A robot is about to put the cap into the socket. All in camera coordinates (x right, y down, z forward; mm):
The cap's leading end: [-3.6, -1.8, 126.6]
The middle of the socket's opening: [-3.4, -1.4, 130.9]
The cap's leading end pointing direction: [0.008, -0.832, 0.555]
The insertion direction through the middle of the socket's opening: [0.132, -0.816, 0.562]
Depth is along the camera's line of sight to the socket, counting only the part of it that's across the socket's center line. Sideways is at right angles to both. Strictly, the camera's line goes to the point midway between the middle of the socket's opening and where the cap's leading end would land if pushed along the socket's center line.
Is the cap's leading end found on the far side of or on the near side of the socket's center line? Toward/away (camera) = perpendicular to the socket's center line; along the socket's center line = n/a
near side
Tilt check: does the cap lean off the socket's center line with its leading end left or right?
left
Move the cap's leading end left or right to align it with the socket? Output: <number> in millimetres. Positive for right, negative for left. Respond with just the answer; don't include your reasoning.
+0.4
